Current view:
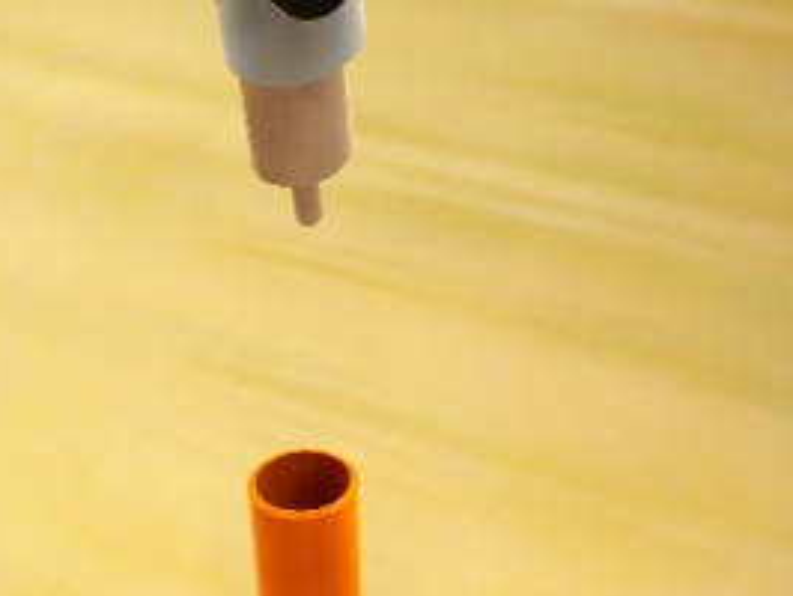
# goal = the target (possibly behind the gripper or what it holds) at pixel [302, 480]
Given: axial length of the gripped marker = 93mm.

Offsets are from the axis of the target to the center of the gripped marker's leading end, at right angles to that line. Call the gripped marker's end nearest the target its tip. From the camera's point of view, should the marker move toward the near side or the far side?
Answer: Toward the far side.
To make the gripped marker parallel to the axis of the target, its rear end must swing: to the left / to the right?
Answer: Right
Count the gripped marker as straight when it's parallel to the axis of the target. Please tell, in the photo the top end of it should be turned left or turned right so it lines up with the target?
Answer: right
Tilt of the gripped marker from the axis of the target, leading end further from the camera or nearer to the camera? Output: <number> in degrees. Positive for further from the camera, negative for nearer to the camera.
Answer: 11
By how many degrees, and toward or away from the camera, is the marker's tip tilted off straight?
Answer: 11 degrees, away from the camera.
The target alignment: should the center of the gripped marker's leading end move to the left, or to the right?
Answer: Left
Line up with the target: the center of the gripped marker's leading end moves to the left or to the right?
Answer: Left
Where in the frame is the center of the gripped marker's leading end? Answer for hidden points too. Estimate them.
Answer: (310, 223)
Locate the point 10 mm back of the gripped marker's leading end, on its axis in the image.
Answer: (297, 125)
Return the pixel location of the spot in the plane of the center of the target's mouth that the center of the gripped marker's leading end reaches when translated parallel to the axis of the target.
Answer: (322, 499)
